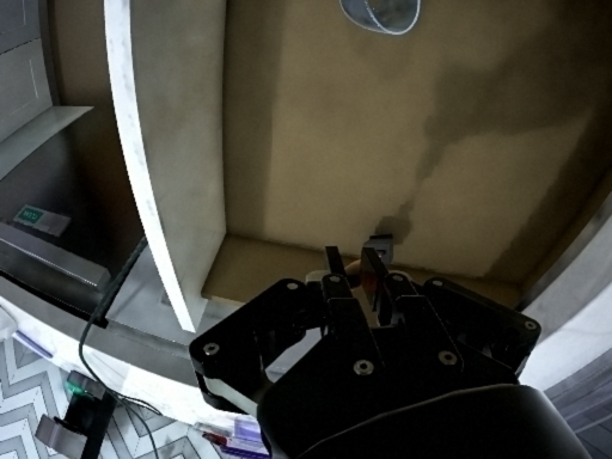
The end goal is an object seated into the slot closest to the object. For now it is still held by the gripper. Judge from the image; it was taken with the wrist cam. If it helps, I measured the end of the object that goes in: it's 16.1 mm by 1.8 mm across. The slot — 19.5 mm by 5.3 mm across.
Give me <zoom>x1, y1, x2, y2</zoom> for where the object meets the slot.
<zoom>340, 170, 460, 290</zoom>
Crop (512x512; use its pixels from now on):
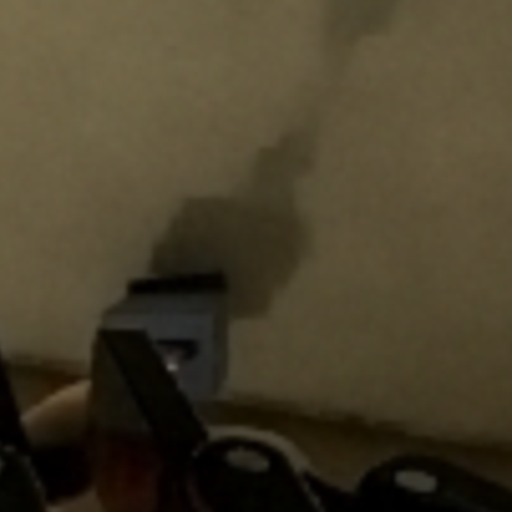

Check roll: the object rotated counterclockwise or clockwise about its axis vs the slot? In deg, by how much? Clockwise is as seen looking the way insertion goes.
0°

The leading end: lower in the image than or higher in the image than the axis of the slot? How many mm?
1 mm higher

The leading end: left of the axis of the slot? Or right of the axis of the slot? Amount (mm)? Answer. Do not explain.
1 mm right

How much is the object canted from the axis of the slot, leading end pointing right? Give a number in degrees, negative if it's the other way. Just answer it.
+1

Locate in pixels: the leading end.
(156, 353)

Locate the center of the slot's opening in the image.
(159, 351)

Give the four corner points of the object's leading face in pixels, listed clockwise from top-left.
(126, 351), (186, 350), (186, 355), (126, 356)

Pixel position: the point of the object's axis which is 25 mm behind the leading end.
(142, 367)

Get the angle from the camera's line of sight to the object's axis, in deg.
11

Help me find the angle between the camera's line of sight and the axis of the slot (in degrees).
10

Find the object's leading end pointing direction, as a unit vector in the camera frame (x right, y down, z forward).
[0.36, -0.06, 0.93]

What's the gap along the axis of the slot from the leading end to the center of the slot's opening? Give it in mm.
Can't tell exactly from nearly end-on: roughly 3 to 37 mm. A side view would help.

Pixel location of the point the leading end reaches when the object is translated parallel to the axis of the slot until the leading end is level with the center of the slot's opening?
(162, 346)
